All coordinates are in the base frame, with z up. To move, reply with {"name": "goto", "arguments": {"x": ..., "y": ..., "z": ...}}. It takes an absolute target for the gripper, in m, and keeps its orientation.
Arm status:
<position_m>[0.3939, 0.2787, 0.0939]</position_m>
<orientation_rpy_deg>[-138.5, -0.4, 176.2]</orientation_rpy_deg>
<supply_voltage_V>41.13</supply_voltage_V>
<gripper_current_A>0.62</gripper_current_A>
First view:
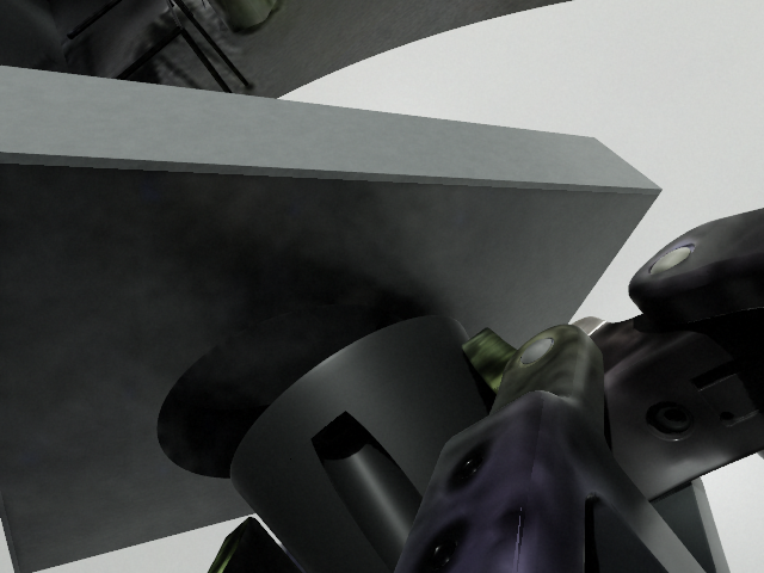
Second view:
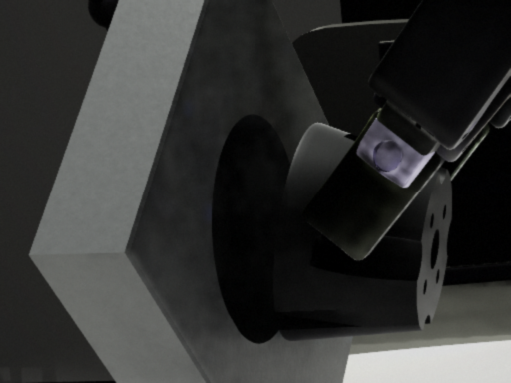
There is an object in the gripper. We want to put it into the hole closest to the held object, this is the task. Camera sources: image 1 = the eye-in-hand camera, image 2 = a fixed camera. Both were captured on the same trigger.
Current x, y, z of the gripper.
[0.3939, 0.2787, 0.0939]
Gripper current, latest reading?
0.62 A
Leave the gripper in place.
{"name": "goto", "arguments": {"x": 0.3939, "y": 0.2787, "z": 0.0939}}
